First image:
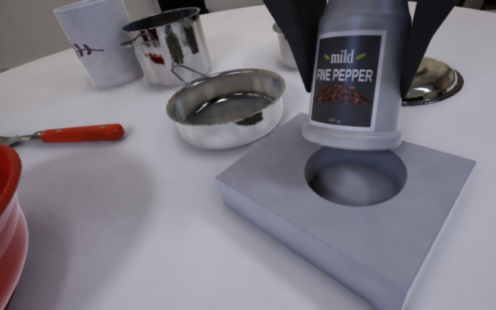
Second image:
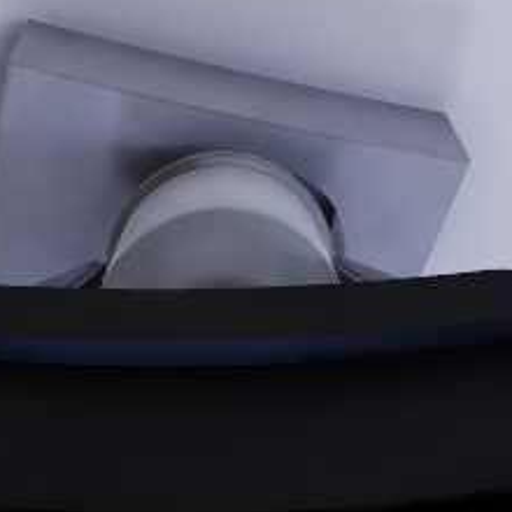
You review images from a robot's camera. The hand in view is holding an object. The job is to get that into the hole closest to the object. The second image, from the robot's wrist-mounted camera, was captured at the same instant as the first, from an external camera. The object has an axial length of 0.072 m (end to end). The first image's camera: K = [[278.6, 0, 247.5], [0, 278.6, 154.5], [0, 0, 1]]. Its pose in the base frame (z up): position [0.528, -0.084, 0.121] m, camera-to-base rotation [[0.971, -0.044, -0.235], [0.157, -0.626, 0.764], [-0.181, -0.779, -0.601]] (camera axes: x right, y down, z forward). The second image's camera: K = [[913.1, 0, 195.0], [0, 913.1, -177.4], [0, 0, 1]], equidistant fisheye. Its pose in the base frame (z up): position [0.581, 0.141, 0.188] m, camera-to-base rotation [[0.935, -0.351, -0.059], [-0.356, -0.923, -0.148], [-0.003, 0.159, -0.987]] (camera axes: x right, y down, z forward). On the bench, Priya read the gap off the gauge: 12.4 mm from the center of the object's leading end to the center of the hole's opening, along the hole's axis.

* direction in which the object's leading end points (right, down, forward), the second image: [0.01, 0.26, 0.96]
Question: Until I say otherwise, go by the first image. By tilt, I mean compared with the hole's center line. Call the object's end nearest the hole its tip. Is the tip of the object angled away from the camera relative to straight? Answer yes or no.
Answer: no
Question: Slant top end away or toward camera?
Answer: toward
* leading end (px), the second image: [219, 263]
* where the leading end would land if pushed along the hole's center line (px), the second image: [218, 229]
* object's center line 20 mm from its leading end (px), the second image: [221, 285]
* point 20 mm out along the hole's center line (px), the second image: [242, 314]
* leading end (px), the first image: [348, 138]
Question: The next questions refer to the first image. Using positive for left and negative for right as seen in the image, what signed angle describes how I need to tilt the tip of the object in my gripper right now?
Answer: -5°
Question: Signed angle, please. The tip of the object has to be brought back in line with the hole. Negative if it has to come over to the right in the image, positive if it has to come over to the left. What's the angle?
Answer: -5°
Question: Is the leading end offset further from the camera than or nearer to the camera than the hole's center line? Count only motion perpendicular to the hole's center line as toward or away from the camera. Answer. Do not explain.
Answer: further
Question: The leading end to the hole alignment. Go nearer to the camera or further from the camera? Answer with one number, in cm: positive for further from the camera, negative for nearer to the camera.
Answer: -0.83
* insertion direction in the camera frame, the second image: [0.00, -0.16, 0.99]
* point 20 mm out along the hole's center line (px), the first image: [355, 136]
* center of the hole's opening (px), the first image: [353, 169]
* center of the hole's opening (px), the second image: [238, 256]
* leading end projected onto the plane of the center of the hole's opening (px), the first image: [348, 158]
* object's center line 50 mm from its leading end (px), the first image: [364, 28]
